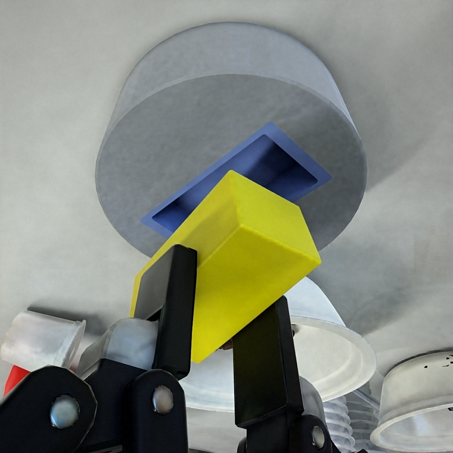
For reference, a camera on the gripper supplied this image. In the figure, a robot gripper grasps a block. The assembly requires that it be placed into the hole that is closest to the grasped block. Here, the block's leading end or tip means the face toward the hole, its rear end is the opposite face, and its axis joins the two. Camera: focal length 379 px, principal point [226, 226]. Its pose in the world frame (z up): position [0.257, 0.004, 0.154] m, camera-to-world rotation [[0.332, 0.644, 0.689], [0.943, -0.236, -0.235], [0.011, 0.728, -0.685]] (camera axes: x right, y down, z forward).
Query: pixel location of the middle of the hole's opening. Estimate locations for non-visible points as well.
[231, 200]
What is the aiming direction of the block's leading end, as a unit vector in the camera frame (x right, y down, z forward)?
[-0.09, -0.63, 0.77]
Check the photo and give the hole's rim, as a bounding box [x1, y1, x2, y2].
[150, 130, 318, 252]
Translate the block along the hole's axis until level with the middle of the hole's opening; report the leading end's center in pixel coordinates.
[213, 201]
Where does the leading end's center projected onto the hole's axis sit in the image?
[232, 242]
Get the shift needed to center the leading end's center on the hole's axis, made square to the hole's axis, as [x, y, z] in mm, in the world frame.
[2.0, 6.9, 0.0]
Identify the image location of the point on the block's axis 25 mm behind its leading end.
[217, 296]
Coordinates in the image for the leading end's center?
[212, 243]
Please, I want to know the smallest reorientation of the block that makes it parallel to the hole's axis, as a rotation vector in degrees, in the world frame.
[7, 5, 0]
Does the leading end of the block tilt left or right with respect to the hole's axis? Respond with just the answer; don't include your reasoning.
Left
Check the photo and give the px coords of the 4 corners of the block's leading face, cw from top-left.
[233, 163], [299, 207], [196, 303], [134, 276]
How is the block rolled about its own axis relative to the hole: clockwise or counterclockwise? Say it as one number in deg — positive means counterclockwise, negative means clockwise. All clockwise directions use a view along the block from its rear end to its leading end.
9
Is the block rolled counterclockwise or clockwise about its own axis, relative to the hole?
Counterclockwise
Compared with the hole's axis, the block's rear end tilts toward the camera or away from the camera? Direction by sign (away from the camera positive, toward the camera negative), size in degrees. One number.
-7
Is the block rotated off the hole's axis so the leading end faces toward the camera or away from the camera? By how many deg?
Away, 7°
